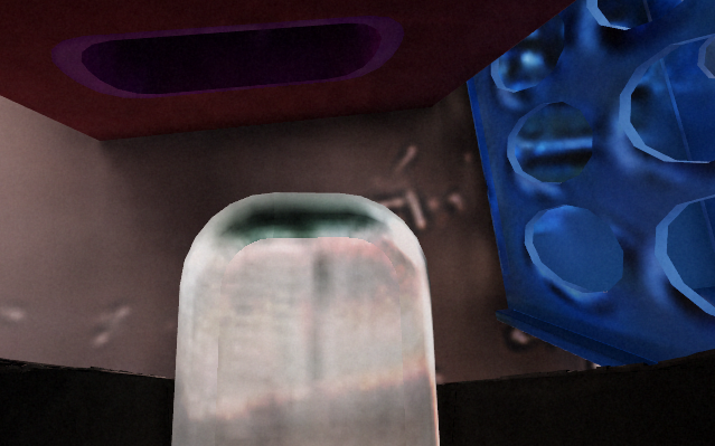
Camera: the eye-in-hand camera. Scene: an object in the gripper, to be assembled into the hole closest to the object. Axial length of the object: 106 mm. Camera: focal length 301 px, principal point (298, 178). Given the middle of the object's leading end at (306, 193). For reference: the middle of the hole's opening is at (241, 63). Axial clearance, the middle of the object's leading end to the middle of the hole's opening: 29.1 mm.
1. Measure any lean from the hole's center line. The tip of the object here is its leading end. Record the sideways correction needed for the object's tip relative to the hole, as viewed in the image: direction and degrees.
Left, 8°
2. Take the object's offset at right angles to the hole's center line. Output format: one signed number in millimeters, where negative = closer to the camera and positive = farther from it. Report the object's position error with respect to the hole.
16.3
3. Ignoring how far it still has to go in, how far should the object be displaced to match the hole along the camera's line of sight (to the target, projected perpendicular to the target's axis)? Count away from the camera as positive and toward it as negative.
-16.3 mm
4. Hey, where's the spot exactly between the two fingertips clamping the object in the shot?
(307, 375)
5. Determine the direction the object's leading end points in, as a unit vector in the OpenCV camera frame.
[0.00, -0.99, 0.13]
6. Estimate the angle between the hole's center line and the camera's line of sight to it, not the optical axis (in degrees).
61
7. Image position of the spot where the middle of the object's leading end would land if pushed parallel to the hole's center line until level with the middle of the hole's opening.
(292, 89)
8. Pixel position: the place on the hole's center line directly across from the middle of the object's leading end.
(255, 193)
